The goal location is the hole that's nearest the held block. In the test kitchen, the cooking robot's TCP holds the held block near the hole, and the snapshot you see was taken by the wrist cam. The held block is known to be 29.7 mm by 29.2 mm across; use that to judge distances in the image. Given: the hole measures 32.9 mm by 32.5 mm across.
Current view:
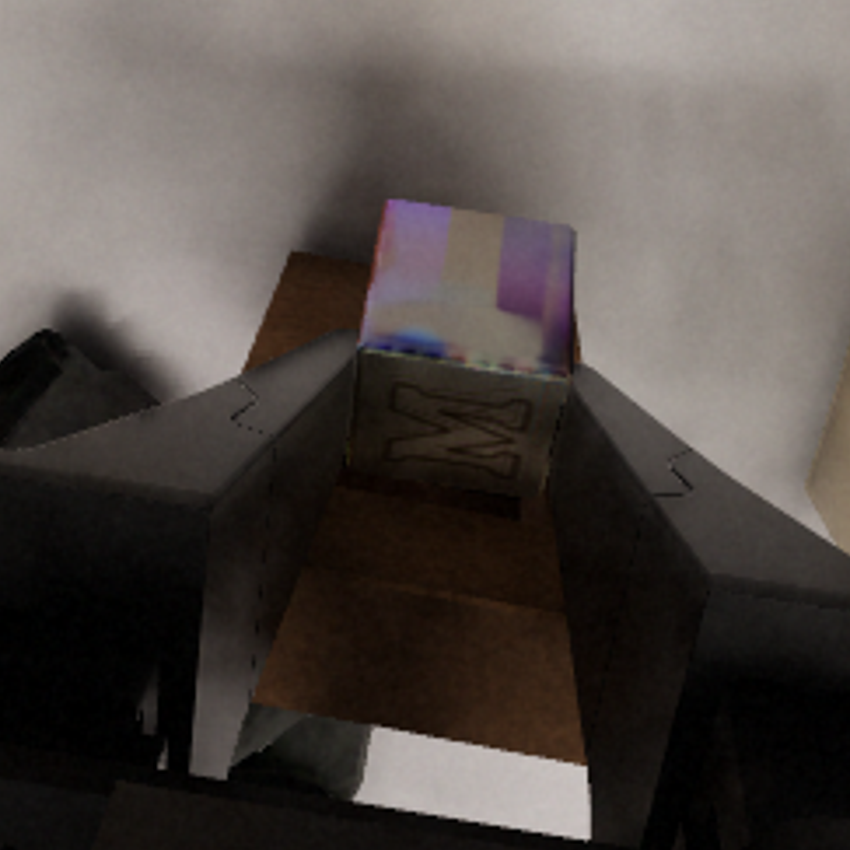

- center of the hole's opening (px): [442, 445]
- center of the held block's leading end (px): [451, 406]
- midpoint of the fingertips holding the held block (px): [473, 369]
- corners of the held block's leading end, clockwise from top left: [372, 319], [546, 345], [540, 502], [344, 473]
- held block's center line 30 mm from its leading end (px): [474, 281]
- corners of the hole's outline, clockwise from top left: [352, 376], [539, 412], [547, 526], [327, 484]
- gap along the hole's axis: 7 mm
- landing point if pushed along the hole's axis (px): [443, 445]
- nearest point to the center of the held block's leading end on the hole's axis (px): [450, 405]

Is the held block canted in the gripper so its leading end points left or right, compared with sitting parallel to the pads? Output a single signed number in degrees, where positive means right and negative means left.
0

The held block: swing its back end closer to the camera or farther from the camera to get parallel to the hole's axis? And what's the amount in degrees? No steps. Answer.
farther, 25°
